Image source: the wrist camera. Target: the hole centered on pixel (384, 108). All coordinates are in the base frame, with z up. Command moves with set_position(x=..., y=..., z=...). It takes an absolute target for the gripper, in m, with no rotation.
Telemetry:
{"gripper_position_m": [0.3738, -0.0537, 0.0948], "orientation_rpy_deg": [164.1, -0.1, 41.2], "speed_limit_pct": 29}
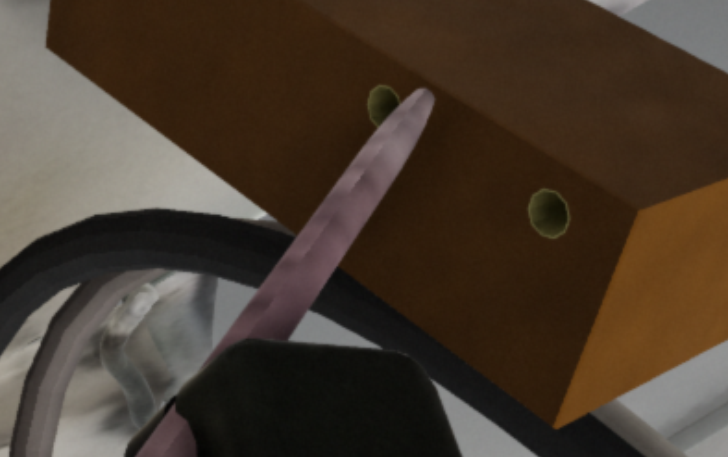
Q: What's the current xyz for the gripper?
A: [0.3738, -0.0537, 0.0948]
